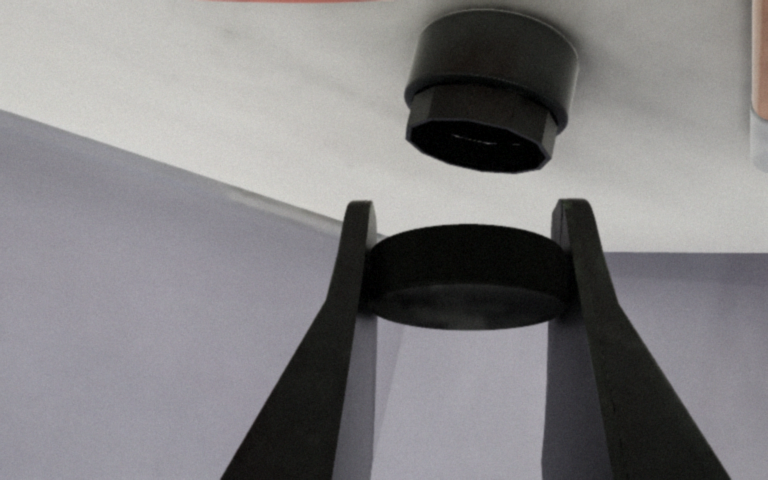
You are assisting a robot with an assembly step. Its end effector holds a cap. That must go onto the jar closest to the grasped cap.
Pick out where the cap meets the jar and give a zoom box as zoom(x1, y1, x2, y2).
zoom(280, 0, 650, 370)
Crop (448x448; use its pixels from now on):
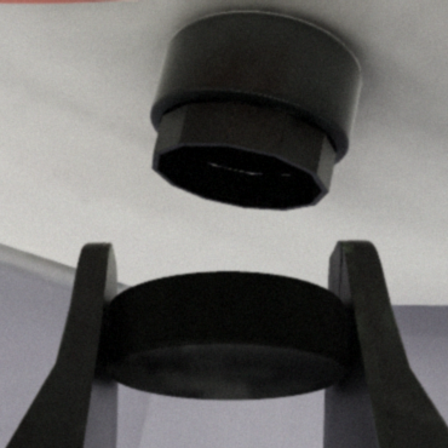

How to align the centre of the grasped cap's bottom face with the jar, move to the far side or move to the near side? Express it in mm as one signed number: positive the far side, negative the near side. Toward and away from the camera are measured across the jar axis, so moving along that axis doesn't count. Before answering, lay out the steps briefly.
Leading end at [223, 313], jar at [236, 179]
Gap along the axis ≈ 33.5 mm
Pushed straight on, it lands at [256, 160]
Its miss has a component of 22.7 px to the near side
Scale that way ≈ 1.59 px/mm
Offset = 22.7 / 1.59 = 14.3 mm
Final answer: 14.3

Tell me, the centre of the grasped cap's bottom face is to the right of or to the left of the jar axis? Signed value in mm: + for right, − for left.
3.3

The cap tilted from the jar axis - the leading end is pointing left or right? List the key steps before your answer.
Leading end at [223, 313]
10 mm back along its center line: [223, 361]
If it were straight, that would be at [212, 361]
The difference has a component of 10.3 px right
At about 5.05 px/mm, that's 10.3 / 5.05 = 2.0 mm
Its rear end leans asin(2.0 / 10) = 12° that way, so its leading end points left
Final answer: left

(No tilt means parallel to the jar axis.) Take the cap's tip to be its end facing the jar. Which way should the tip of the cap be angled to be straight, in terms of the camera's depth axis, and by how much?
Toward the camera, 11°

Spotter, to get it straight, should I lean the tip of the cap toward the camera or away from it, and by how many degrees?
Toward the camera, 11°
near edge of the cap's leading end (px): [228, 268]
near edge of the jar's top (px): [243, 146]
